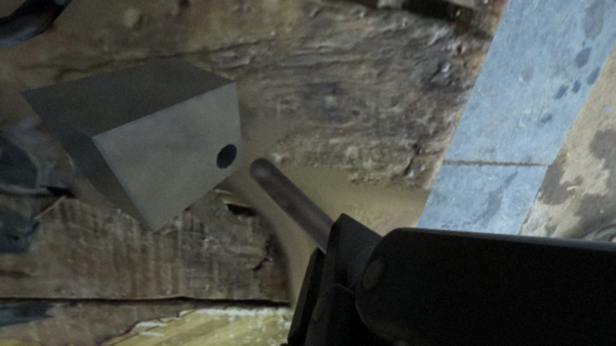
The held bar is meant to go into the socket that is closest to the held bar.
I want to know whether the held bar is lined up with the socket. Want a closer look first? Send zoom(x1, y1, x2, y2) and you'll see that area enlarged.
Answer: zoom(180, 50, 370, 240)
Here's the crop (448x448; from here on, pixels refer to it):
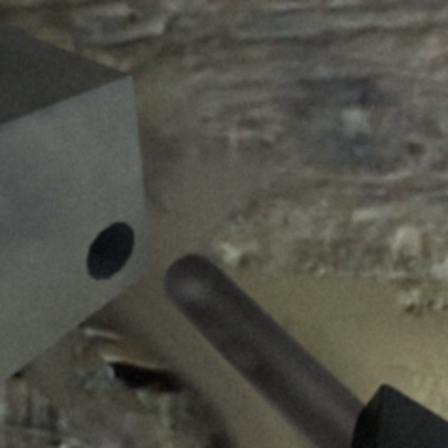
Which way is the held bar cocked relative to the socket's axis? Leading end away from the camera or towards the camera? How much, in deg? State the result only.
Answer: 5.6° away
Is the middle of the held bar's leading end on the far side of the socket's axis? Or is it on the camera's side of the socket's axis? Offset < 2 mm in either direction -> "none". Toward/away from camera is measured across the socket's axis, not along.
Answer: none
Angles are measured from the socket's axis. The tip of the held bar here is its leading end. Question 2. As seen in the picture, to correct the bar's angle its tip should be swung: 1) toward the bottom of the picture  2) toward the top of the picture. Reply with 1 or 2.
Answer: 1
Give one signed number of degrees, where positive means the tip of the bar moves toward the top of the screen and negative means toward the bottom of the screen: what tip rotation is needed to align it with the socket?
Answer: -13.7
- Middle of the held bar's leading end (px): [177, 268]
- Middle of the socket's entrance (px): [111, 251]
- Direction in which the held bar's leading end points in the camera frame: [-0.70, -0.59, 0.39]
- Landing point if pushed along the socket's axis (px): [120, 239]
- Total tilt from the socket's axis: 14.8°
